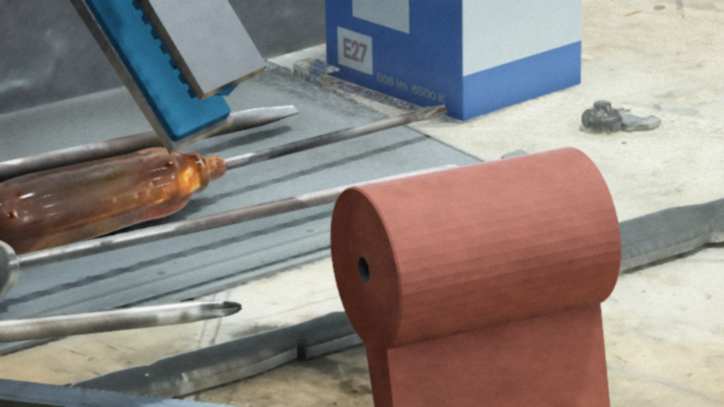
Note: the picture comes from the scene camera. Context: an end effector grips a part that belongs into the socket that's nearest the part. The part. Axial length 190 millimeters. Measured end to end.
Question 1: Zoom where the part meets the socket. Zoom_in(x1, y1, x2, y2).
zoom_in(50, 17, 440, 407)
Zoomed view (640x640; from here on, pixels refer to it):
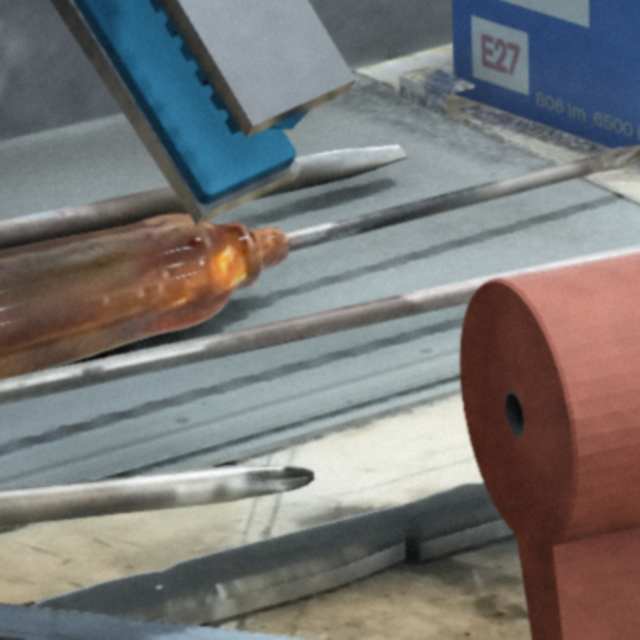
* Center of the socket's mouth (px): (514, 414)
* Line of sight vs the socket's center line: 68 degrees
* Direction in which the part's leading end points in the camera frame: [0.92, -0.08, 0.40]
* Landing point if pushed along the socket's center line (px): (522, 432)
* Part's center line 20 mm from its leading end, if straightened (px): (183, 501)

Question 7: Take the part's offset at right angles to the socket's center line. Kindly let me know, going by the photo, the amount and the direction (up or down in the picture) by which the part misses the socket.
Down, 2.9 mm

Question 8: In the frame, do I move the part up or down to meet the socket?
up

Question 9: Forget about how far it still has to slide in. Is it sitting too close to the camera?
Yes

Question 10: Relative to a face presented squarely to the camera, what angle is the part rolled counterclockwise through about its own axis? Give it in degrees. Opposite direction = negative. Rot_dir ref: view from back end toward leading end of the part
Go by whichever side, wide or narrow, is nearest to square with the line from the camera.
-7

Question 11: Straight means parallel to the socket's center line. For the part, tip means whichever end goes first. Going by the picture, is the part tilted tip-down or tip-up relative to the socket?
tip-down

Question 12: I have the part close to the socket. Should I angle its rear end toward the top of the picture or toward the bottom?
Bottom
